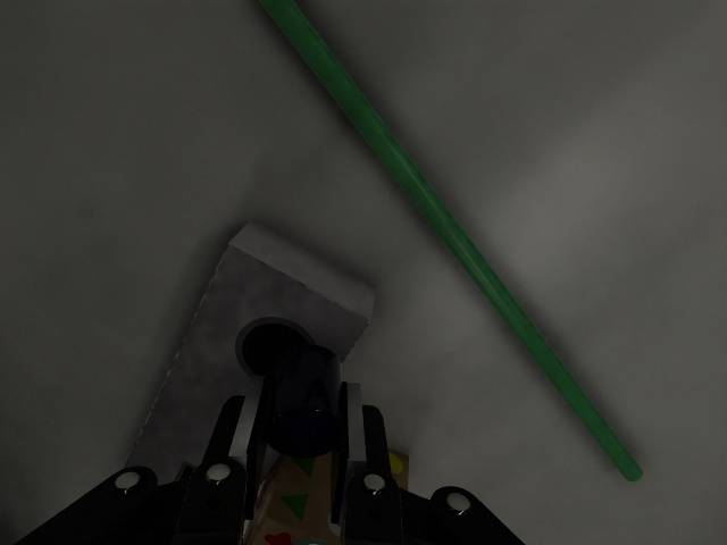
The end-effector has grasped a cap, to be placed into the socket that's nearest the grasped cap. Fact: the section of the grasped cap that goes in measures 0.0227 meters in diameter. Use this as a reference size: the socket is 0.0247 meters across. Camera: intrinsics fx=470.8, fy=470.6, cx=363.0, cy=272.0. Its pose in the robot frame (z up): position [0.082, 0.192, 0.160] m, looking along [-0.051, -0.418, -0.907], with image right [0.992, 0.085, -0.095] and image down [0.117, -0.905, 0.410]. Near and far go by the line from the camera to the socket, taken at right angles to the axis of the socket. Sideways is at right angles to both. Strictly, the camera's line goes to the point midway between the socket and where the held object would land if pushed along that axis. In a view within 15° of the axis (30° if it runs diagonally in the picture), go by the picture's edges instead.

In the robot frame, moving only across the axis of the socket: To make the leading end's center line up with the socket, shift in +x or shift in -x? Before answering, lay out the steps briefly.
Move right ≈ -11.7 mm, along [0.96, -0.29, 0.00]
Move away from the camera ≈ 4.1 mm, along [-0.29, -0.96, 0.00]
x: -11.7 × 0.96 + 4.1 × -0.29 = -12.4 mm
=> -x
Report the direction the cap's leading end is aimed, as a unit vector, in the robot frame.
[-0.16, 0.15, -0.98]
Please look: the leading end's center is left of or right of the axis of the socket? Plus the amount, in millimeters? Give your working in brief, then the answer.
Leading end at [308, 368], socket at [276, 354]
Gap along the axis ≈ 6.7 mm
Pushed straight in, it lands at [311, 357]
Its miss has a component of 33.8 px right
Scale that way ≈ 2.89 px/mm
Offset = 33.8 / 2.89 = 11.7 mm
=> right, 11.7 mm
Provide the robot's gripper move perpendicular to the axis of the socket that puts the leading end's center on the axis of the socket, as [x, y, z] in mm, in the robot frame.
[-12.4, -0.6, 0.0]
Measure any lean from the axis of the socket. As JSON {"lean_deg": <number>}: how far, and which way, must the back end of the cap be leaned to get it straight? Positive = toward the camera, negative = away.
{"lean_deg": 6}
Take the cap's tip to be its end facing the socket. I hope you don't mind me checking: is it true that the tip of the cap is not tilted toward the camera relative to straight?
No
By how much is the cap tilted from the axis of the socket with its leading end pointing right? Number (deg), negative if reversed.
-11
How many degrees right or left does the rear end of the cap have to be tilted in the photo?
11° left.
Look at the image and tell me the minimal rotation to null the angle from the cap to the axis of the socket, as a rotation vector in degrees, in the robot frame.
[-9, -9, 0]
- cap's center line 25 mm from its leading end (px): [304, 431]
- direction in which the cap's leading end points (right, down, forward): [-0.05, -0.56, 0.83]
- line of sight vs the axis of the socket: 37 degrees
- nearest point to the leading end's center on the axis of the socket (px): [271, 365]
